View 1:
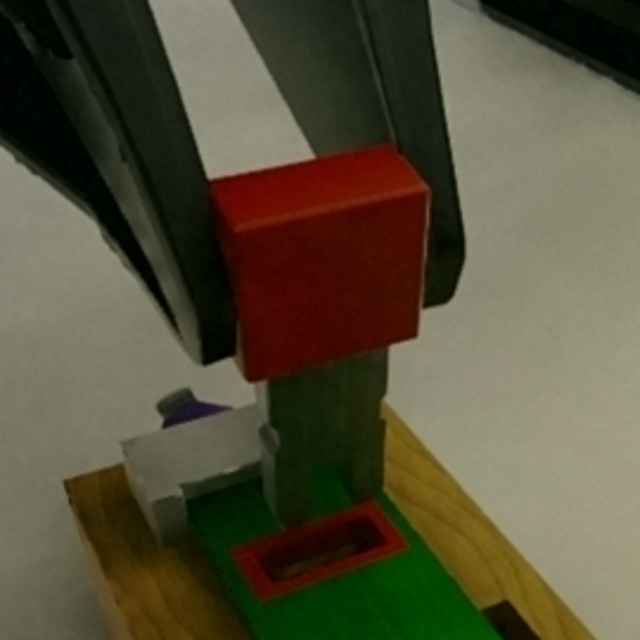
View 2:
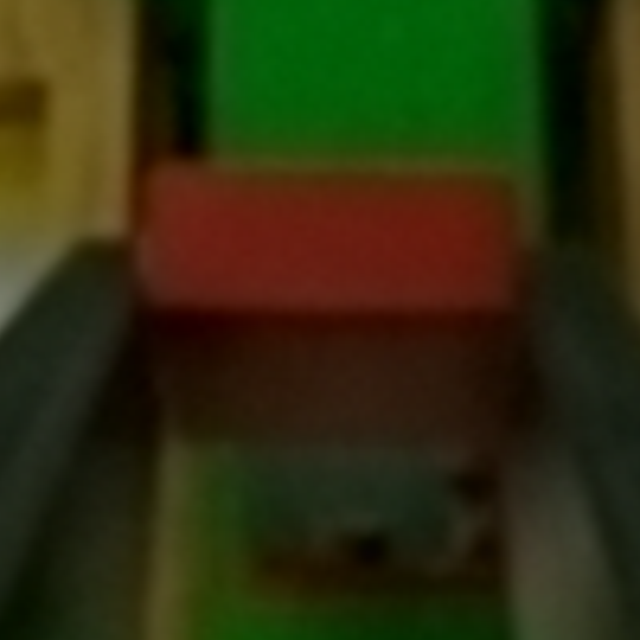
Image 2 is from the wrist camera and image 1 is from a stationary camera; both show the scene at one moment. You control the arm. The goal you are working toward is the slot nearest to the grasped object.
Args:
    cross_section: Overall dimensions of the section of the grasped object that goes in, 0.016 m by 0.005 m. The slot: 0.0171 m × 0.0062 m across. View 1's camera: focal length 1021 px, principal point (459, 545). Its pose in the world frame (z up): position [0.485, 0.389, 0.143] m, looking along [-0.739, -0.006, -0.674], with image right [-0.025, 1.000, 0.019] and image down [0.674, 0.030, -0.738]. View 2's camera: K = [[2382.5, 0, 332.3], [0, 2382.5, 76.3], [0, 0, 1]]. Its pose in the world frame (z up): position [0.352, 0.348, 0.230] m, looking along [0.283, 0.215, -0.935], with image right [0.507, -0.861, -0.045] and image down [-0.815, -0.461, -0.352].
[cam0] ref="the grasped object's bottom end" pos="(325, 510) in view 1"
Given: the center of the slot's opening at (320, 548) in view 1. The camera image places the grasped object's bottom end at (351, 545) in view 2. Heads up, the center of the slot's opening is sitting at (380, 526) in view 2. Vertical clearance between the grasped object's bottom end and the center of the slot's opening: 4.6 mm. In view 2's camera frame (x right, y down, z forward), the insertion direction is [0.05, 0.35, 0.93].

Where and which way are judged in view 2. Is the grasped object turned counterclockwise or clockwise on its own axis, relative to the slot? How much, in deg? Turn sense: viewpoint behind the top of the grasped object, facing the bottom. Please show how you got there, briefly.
Across its bottom, its midline runs from (256, 543) to (446, 546)
Matched to the slot, that would run from (256, 546) to (446, 544)
So it's rolled about 2° clockwise
Answer: clockwise, 2°
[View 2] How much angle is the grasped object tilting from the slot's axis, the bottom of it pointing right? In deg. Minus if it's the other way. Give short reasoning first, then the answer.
Bottom at (351, 545)
50 mm back along its center line: (334, 250)
If it were straight, that would be at (317, 395)
The difference has a component of 15.9 px right
At about 17.49 px/mm, that's 15.9 / 17.49 = 0.9 mm
Its top leans asin(0.9 / 50) = 1° that way, so its bottom points left
Answer: -1
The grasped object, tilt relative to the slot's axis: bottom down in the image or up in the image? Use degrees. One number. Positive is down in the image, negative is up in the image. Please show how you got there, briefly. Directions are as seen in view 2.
Bottom at (351, 545)
50 mm back along its center line: (334, 250)
If it were straight, that would be at (317, 395)
The difference has a component of 148.8 px up in the image
At about 17.02 px/mm, that's 148.8 / 17.02 = 8.7 mm
Its top leans asin(8.7 / 50) = 10° that way, so its bottom points down in the image
Answer: 10
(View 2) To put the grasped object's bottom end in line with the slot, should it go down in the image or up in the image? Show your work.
Bottom at (351, 545), slot at (380, 526)
Gap along the axis ≈ 4.6 mm
Pushed straight in, it lands at (353, 555)
Its miss has a component of 28.5 px down in the image
Scale that way ≈ 12.89 px/mm
Offset = 28.5 / 12.89 = 2.2 mm
Answer: up
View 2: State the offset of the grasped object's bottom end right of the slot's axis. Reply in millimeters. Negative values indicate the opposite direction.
-2.1
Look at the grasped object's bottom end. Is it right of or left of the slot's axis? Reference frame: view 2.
left
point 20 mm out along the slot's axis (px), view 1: (308, 435)
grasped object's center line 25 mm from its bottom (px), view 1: (322, 379)
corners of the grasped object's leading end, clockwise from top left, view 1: (273, 517), (366, 487), (376, 503), (281, 534)
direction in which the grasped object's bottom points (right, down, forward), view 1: [-0.09, 0.62, 0.78]
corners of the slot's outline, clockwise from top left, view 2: (268, 487), (491, 482), (494, 566), (268, 570)
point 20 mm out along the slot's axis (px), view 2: (373, 476)
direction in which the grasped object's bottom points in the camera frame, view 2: [0.03, 0.51, 0.86]
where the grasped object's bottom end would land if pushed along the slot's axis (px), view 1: (327, 534)
